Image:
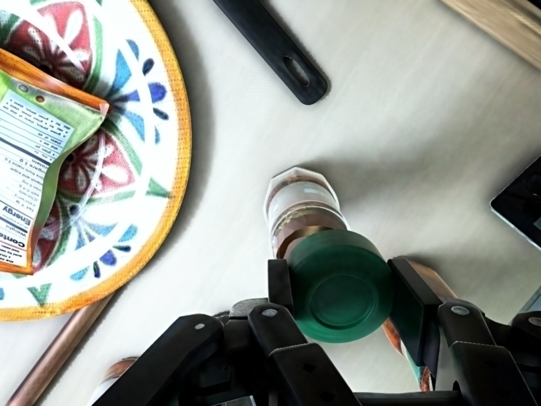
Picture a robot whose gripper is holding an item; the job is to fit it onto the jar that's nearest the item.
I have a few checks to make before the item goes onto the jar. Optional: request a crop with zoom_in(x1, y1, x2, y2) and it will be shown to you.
zoom_in(230, 170, 390, 330)
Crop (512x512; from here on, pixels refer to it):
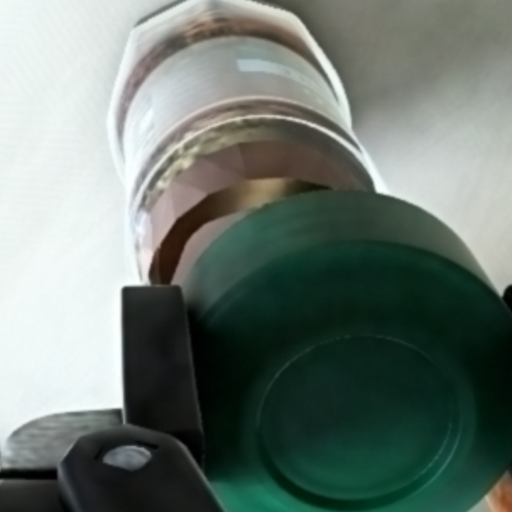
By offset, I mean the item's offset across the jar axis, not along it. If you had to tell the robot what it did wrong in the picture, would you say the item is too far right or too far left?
I'd say it's too far right.
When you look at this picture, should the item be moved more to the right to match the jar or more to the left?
left
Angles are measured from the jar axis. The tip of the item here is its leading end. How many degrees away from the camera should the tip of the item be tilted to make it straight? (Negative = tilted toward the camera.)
5°
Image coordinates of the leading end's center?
(331, 336)
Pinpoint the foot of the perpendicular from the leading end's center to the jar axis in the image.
(286, 353)
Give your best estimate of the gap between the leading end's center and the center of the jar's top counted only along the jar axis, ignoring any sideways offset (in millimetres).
15
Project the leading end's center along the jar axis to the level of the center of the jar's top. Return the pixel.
(314, 288)
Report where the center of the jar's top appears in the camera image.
(273, 303)
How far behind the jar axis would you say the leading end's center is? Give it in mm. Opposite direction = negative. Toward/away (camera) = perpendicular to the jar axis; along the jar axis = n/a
-1
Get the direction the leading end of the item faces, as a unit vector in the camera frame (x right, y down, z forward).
[-0.02, -0.36, 0.93]
